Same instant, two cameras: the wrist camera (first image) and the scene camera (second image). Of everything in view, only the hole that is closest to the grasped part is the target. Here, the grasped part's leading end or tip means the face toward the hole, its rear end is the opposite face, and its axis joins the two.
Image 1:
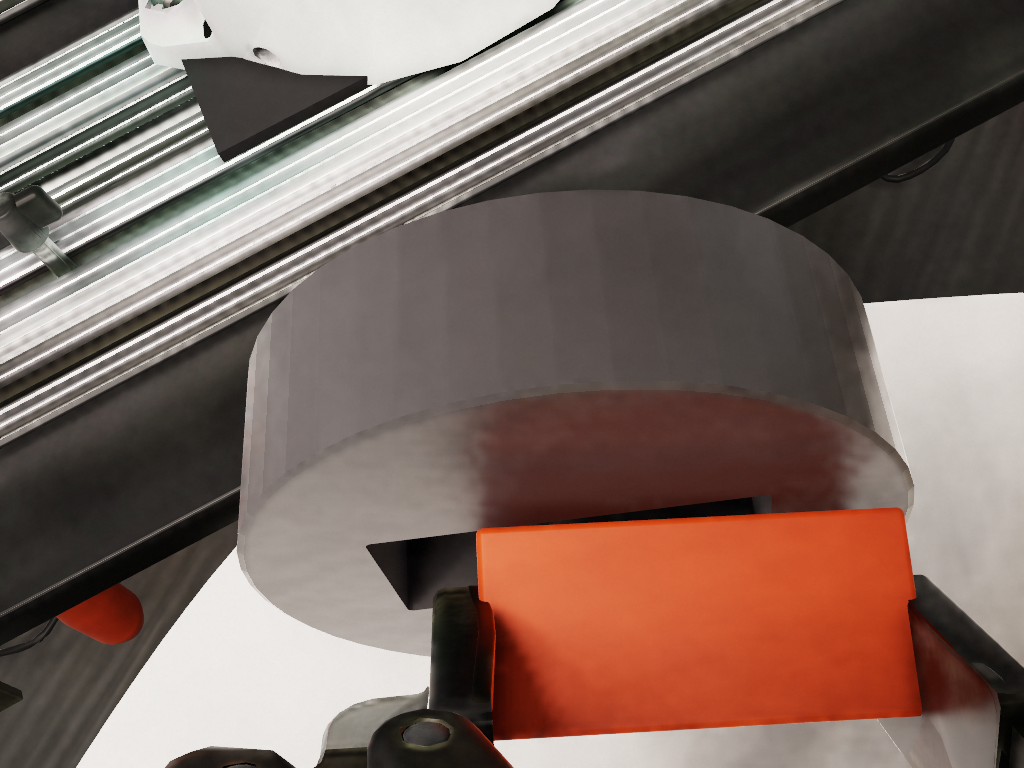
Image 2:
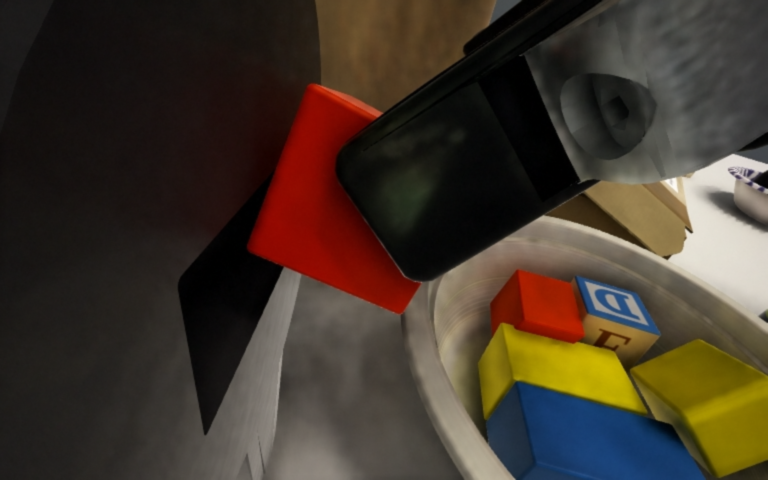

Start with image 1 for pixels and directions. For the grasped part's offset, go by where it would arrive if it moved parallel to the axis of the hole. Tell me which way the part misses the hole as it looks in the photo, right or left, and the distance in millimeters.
Right, 15.9 millimeters
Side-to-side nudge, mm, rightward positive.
-15.9 mm
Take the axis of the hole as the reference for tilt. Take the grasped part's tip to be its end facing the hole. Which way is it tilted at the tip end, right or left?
right
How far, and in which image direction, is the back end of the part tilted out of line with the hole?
3° to the left
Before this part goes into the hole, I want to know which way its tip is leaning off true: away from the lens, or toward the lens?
Toward the lens
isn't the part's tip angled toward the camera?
yes
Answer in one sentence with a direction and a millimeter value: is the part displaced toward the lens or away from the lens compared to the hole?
It is displaced 15.9 mm toward the lens.
